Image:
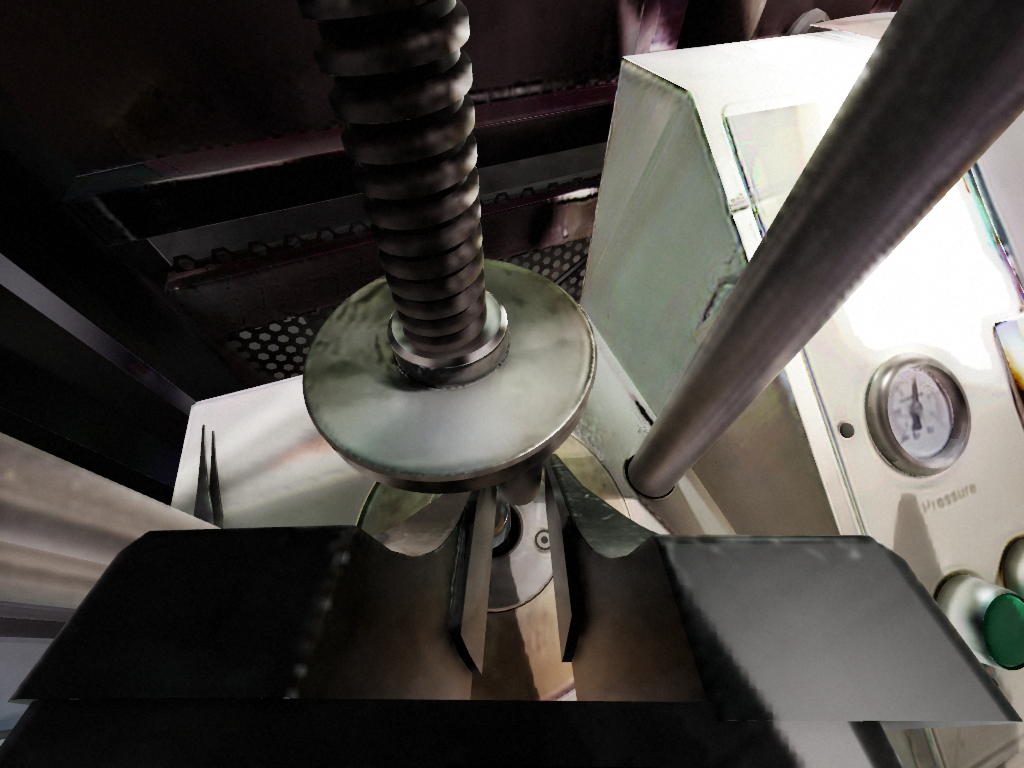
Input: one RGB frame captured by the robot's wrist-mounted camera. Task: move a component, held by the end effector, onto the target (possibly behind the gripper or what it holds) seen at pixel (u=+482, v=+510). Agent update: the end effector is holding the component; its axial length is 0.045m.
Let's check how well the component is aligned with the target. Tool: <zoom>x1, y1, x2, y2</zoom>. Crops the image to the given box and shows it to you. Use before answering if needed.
<zoom>410, 420, 600, 610</zoom>
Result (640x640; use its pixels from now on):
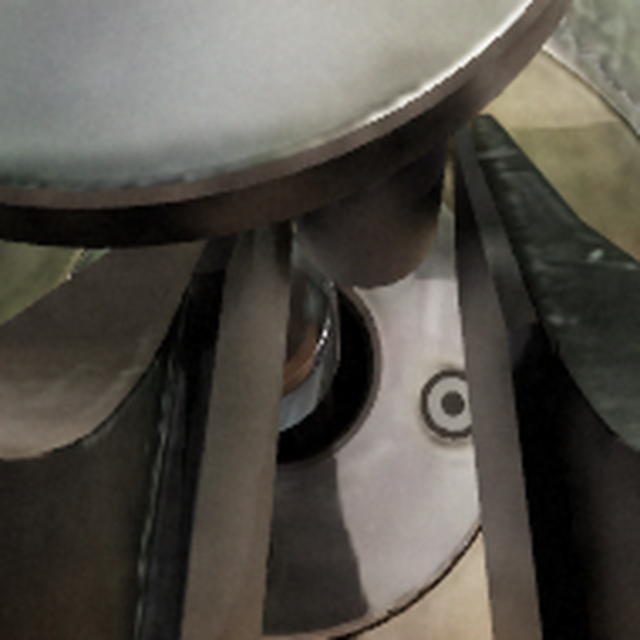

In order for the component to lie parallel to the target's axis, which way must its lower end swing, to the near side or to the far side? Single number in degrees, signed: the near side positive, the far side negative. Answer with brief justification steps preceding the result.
Lower end at (366, 217)
10 mm back along its center line: (365, 193)
If it were straight, that would be at (366, 185)
The difference has a component of 6.9 px to the near side
At about 8.05 px/mm, that's 6.9 / 8.05 = 0.9 mm
Its top leans asin(0.9 / 10) = 5° that way, so its lower end points to the far side
Answer: 5

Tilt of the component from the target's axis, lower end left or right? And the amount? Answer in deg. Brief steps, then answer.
Lower end at (366, 217)
10 mm back along its center line: (365, 193)
If it were straight, that would be at (366, 185)
The difference has a component of 1.9 px left
At about 8.41 px/mm, that's 1.9 / 8.41 = 0.2 mm
Its top leans asin(0.2 / 10) = 1° that way, so its lower end points right
Answer: 1° right

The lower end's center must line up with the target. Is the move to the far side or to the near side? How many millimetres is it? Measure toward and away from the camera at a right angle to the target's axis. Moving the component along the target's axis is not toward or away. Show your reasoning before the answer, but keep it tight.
Lower end at (366, 217), target at (242, 306)
Gap along the axis ≈ 11.0 mm
Pushed straight on, it lands at (366, 248)
Its miss has a component of 40.3 px to the far side
Scale that way ≈ 7.59 px/mm
Offset = 40.3 / 7.59 = 5.3 mm
Answer: 5.3 mm to the near side

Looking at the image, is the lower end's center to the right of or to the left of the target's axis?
Right

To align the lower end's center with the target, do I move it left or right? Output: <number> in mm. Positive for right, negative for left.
-16.9

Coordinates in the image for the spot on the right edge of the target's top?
(335, 293)

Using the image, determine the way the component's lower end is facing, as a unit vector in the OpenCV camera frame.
[0.03, 0.52, 0.85]

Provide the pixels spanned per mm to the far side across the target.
7.8

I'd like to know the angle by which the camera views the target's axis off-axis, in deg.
18

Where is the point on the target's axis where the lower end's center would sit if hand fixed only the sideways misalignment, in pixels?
(235, 277)

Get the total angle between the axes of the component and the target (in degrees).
5
